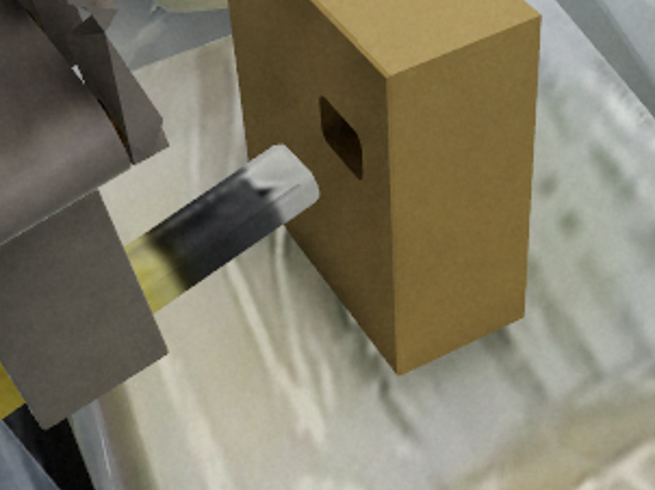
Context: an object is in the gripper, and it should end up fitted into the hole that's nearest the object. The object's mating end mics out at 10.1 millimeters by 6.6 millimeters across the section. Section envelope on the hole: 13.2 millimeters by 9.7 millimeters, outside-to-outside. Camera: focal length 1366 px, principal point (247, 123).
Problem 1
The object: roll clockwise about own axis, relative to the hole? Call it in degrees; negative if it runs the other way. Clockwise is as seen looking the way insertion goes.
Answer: 1
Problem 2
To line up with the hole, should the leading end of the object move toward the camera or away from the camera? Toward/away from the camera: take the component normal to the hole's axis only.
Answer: Away
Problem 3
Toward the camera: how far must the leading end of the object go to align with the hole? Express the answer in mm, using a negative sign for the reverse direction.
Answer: -3
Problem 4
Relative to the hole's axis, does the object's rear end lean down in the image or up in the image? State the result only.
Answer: Down
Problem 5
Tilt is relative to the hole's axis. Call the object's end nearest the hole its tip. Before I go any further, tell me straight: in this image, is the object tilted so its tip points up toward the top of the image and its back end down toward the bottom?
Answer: Yes
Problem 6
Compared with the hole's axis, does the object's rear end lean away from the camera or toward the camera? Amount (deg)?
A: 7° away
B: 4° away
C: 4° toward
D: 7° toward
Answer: A
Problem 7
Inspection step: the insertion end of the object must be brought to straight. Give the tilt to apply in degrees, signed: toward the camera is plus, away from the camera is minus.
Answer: -7°
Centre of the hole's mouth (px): (341, 137)
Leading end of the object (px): (303, 167)
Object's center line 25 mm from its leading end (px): (165, 262)
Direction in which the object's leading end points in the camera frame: [0.82, -0.55, 0.16]
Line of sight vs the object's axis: 80°
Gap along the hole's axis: 8 mm
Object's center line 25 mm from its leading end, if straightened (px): (151, 230)
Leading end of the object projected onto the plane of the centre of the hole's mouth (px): (352, 147)
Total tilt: 14°
